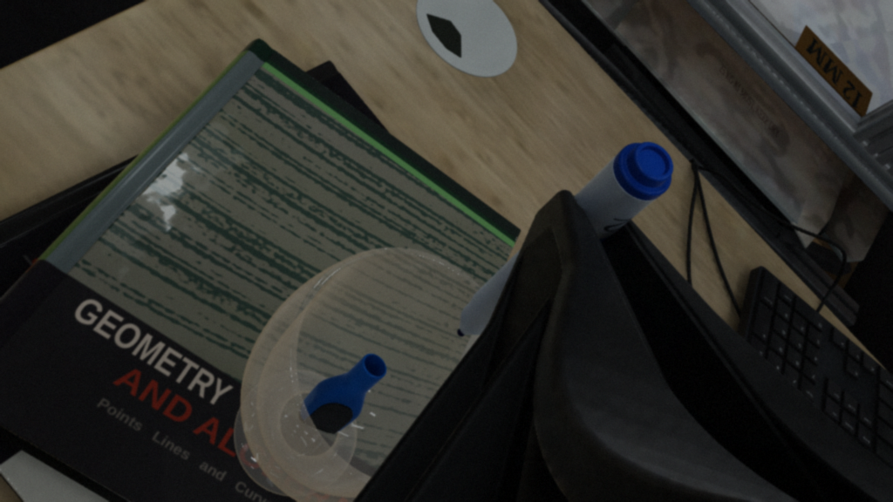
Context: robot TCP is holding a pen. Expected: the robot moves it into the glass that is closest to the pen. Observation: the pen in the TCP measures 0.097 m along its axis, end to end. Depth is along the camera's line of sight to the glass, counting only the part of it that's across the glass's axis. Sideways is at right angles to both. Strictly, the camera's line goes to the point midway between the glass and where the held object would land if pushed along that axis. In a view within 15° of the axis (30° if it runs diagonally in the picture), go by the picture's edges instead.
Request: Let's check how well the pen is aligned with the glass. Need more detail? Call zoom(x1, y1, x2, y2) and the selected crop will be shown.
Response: zoom(170, 62, 610, 502)
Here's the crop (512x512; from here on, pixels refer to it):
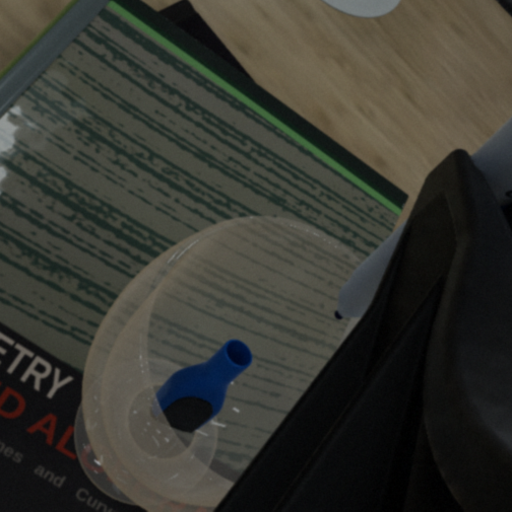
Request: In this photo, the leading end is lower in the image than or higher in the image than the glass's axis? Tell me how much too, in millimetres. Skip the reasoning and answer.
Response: 0 mm
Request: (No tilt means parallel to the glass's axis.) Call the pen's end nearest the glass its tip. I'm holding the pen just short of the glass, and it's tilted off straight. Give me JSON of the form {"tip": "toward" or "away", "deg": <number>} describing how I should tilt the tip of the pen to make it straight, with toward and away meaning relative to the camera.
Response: {"tip": "toward", "deg": 7}
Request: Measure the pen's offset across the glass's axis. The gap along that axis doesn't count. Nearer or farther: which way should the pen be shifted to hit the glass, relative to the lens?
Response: Nearer
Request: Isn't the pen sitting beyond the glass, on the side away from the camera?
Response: Yes
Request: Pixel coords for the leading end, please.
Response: (338, 315)
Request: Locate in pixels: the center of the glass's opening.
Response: (282, 350)
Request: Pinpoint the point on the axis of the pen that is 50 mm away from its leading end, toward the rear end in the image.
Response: (425, 238)
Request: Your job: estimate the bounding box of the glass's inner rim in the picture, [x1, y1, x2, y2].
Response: [147, 223, 399, 494]
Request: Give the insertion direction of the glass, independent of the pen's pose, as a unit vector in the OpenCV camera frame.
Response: [-0.45, 0.37, 0.81]
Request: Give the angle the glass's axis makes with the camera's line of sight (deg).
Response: 28°
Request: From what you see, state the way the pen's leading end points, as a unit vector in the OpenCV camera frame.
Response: [-0.31, 0.39, 0.86]
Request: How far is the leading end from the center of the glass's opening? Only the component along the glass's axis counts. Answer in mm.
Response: 30 mm
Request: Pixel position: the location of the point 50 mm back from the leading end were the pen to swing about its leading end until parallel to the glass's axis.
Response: (458, 243)
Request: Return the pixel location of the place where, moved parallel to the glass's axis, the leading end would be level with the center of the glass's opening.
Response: (286, 346)
